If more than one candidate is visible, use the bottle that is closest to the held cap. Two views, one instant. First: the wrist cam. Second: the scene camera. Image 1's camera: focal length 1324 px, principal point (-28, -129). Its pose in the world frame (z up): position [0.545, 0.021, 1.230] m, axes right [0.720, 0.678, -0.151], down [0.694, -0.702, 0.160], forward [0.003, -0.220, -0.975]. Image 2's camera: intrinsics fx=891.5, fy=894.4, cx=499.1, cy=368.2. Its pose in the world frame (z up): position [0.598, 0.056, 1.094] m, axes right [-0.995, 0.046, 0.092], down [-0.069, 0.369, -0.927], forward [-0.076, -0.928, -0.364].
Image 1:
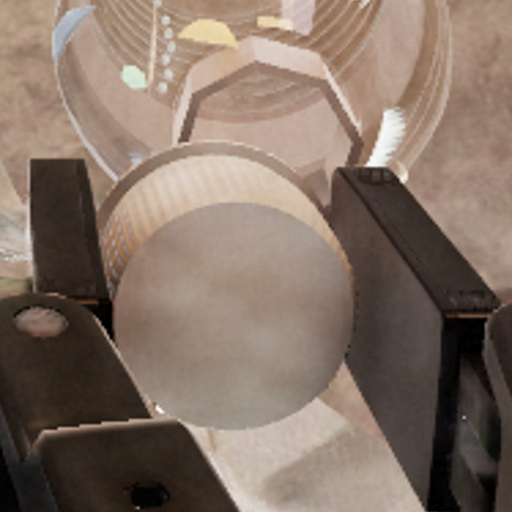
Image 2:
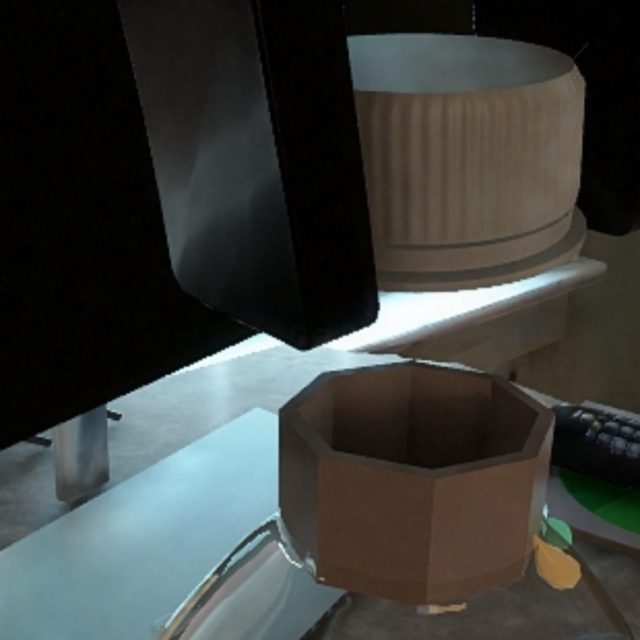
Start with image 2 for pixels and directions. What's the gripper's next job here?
Swing the held cap's back end 4.5° right and 7.6° to the far side, pivoting on its leading end. Shift the held cap 0.7 mm right and 11.9 mm to the near side. Then push it straight on.
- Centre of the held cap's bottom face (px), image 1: (209, 259)
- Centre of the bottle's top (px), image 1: (267, 150)
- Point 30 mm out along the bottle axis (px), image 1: (285, 252)
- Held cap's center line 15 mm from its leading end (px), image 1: (232, 314)
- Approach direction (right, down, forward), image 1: [0.15, -0.16, 0.98]
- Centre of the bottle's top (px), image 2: (421, 411)
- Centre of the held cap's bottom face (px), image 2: (425, 229)
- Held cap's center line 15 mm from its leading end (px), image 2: (421, 66)
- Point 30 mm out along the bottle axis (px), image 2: (444, 53)
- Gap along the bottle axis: 13.6 mm
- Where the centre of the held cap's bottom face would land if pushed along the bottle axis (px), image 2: (417, 362)
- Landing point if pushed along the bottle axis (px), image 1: (206, 214)
